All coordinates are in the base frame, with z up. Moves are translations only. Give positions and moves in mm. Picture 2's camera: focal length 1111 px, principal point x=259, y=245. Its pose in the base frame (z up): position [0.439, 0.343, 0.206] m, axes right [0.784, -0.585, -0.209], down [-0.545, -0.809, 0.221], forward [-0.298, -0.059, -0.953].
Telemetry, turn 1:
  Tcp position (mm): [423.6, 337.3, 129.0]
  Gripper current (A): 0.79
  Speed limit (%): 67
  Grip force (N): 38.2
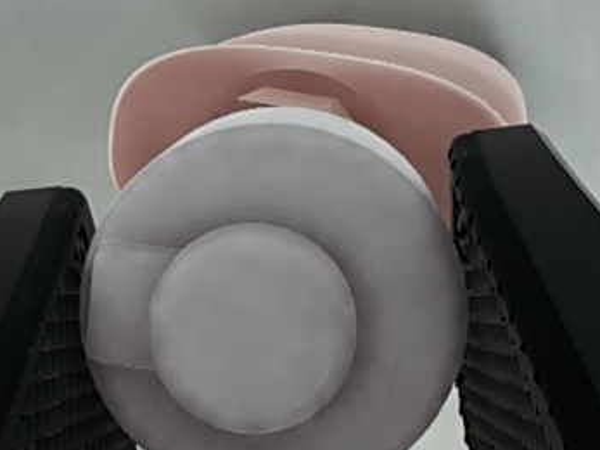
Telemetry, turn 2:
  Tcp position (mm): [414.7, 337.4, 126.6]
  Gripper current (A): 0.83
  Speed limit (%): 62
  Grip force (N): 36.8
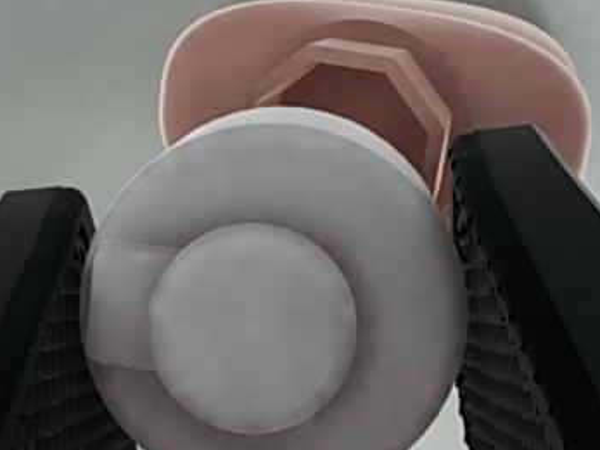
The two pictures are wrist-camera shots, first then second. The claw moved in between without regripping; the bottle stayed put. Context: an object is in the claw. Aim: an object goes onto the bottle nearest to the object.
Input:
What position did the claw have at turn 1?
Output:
[423.6, 337.3, 129.0]

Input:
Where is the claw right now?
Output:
[414.7, 337.4, 126.6]

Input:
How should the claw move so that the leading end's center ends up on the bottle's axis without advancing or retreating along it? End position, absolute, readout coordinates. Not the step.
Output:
[419.7, 341.8, 126.6]
